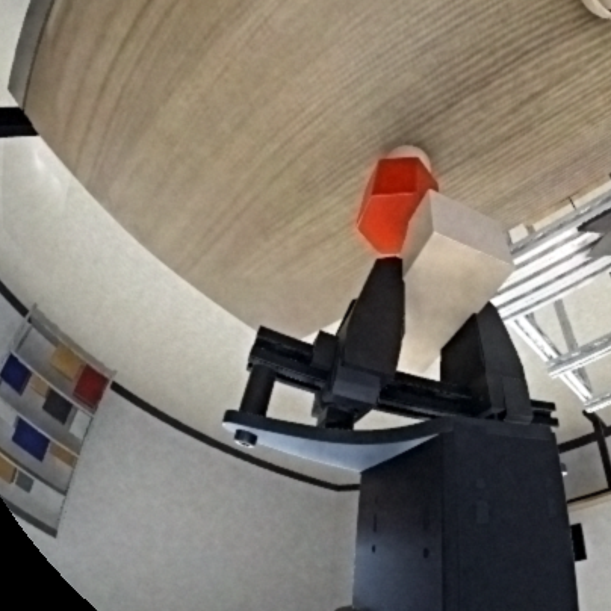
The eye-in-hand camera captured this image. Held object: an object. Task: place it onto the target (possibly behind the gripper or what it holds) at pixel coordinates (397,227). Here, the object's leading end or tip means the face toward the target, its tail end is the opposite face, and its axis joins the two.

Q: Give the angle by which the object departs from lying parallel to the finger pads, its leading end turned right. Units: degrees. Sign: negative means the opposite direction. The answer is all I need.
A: 0.3

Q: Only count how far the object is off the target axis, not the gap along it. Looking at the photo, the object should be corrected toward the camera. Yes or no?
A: No

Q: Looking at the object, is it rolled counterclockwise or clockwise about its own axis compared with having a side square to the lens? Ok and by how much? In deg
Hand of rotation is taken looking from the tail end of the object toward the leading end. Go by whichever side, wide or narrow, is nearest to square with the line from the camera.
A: Clockwise, 30.2°

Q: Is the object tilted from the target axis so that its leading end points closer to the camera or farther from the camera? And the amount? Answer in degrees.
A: Farther, 4.9°

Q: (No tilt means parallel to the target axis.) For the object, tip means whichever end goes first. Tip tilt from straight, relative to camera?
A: 4.9° away from the camera.

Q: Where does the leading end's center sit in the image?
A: [423, 266]

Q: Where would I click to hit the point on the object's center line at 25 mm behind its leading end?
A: [426, 311]

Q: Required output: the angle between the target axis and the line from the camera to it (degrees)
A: 37.2°

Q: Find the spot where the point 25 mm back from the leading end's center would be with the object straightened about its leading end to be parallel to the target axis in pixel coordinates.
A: [424, 315]

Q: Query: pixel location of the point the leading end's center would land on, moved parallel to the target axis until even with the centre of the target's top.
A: [423, 210]
